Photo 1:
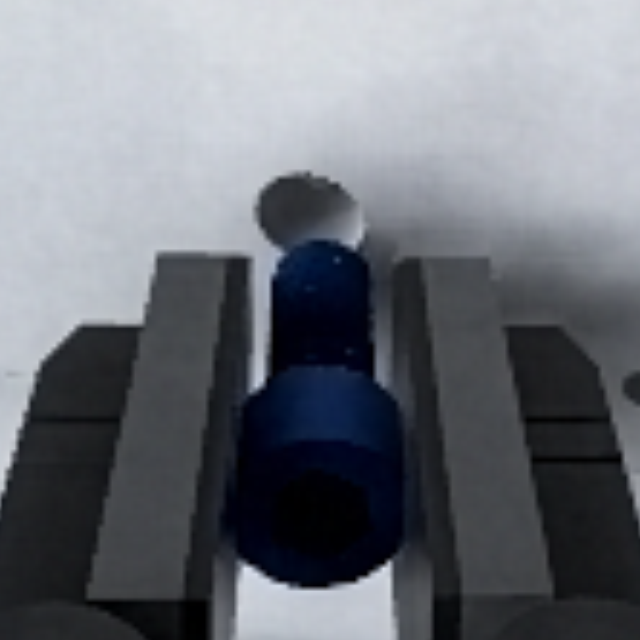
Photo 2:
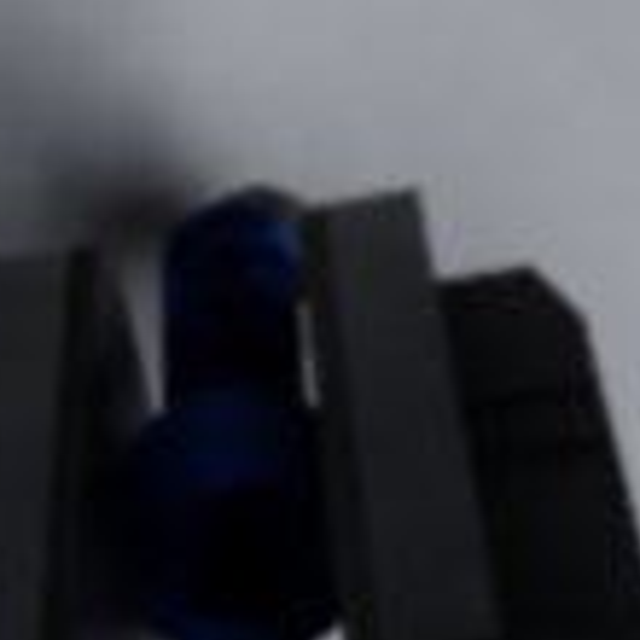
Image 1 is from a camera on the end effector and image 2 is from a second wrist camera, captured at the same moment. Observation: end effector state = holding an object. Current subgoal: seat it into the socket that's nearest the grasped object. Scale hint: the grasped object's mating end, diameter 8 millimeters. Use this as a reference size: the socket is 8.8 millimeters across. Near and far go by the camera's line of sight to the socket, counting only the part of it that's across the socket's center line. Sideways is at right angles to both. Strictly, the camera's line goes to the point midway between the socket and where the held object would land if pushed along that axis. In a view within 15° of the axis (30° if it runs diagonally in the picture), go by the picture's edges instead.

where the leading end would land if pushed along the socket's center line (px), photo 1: [333, 245]
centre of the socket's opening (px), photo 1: [309, 219]
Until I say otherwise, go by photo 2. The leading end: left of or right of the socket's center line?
left
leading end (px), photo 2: [228, 258]
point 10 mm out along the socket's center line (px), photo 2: [292, 325]
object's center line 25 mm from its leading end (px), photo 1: [319, 483]
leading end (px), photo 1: [322, 278]
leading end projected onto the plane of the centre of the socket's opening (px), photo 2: [213, 230]
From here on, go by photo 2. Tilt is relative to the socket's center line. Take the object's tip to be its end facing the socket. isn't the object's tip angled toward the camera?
yes
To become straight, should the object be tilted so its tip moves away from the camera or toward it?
It should be tilted so its tip moves away from the camera.
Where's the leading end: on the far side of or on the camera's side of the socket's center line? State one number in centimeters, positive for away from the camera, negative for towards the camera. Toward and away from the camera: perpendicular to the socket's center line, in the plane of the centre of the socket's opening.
-0.29
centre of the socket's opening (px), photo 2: [253, 256]
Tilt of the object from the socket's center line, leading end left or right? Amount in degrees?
right, 15°
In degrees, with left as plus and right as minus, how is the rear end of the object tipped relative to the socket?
+15°
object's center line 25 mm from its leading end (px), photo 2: [240, 535]
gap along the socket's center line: 0.42 cm
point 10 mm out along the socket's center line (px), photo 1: [278, 299]
